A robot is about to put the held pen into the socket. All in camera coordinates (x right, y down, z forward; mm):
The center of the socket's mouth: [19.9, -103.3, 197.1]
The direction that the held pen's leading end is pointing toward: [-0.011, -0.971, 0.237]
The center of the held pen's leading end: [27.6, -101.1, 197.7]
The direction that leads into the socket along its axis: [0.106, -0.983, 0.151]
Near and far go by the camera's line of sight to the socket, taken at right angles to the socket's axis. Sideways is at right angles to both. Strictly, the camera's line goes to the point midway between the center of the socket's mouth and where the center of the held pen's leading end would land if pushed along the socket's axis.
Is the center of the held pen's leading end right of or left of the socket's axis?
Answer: Right

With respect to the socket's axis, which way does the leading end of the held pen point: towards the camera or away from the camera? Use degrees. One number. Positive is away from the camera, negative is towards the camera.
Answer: 5

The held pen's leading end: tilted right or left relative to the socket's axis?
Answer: Left

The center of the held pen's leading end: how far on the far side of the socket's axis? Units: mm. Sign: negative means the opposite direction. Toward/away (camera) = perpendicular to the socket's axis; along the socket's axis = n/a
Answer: 1.3
